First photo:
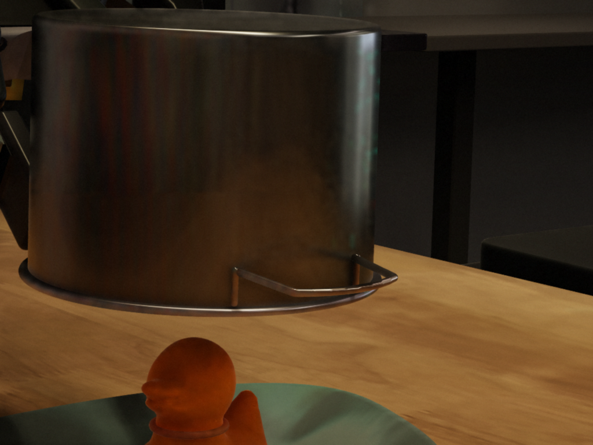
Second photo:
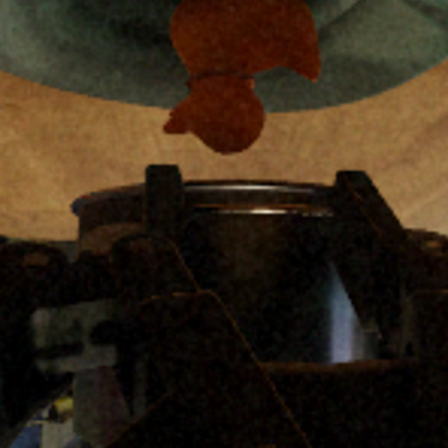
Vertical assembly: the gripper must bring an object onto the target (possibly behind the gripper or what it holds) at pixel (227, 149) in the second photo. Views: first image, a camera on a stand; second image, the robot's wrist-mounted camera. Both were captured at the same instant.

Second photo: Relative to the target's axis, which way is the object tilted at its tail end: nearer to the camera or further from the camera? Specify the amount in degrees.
further, 0.6°
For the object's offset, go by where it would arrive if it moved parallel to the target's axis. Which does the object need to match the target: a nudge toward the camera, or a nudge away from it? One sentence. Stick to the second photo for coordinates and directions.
It needs a nudge toward the camera.
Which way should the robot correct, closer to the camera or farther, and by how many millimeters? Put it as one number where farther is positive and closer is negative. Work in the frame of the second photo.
-2.4 mm
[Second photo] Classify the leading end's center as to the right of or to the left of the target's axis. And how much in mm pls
0.0 mm
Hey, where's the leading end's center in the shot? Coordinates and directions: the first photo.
[201, 276]
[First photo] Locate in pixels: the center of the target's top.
[194, 342]
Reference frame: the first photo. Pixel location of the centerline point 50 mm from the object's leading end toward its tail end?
[206, 88]
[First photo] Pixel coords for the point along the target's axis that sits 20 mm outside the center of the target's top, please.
[195, 269]
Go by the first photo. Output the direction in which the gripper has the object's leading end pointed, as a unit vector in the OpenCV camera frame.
[-0.04, 0.98, 0.17]
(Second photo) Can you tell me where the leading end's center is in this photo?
[227, 210]
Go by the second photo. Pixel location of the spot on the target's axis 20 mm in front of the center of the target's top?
[227, 213]
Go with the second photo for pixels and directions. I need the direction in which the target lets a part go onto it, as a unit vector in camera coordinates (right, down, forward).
[0.03, -0.96, 0.29]
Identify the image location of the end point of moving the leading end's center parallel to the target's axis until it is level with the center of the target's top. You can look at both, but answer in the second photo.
[227, 151]
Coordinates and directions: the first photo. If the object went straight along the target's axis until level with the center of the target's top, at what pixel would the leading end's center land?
[199, 344]
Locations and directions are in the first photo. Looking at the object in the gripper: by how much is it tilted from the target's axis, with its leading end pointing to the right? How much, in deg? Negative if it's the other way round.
-0.6
